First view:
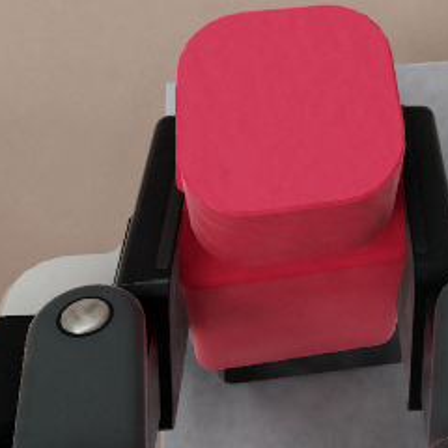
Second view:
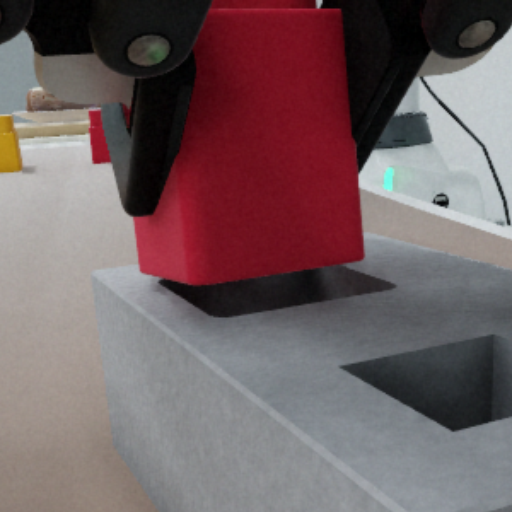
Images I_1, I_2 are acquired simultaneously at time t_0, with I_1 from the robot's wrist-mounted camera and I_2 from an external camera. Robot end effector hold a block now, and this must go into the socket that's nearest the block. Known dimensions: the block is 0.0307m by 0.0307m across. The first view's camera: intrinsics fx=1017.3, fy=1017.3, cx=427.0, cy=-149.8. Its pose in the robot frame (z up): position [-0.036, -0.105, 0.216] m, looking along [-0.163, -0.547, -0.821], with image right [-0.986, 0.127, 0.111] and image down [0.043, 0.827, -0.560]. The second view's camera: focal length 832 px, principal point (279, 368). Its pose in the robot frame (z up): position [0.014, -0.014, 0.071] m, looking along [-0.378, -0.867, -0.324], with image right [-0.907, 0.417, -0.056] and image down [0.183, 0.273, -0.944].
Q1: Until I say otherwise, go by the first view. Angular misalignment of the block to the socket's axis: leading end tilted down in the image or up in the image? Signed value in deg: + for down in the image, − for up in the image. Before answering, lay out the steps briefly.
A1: Leading end at (290, 256)
50 mm back along its center line: (290, 120)
If it were straight, that would be at (290, 160)
The difference has a component of 40.5 px up in the image
At about 8.05 px/mm, that's 40.5 / 8.05 = 5.0 mm
Its top leans asin(5.0 / 50) = 6° that way, so its leading end points down in the image
=> 6

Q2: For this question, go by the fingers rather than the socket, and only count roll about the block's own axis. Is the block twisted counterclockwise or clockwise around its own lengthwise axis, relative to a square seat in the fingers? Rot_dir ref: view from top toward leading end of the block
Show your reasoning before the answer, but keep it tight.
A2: Across its leading end, its midline runs from (193, 269) to (384, 243)
Square in the fingers, that would run from (193, 259) to (384, 253)
So it's rolled about 6° counterclockwise
=> counterclockwise

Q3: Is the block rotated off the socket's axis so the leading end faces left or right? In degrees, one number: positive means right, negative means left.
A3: 0

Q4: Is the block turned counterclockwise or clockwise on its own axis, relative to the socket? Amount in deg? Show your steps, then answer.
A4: Across its leading end, its midline runs from (193, 269) to (384, 243)
Matched to the socket, that would run from (193, 266) to (384, 246)
So it's rolled about 2° counterclockwise
=> counterclockwise, 2°
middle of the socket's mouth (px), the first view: (315, 262)
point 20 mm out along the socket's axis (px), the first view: (317, 231)
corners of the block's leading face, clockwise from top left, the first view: (191, 176), (371, 154), (398, 342), (196, 374)
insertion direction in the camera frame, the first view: [-0.11, 0.56, 0.82]
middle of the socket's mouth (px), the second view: (271, 283)
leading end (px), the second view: (247, 266)
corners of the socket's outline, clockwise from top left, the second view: (153, 279), (313, 256), (404, 287), (216, 319)
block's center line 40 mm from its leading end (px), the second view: (222, 17)
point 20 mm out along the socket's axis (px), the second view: (264, 165)
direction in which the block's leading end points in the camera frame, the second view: [0.09, 0.97, 0.23]
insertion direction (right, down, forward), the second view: [0.06, 0.94, 0.32]
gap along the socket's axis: 3.4 mm
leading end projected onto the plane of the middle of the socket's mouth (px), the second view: (249, 286)
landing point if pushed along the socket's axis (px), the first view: (290, 261)
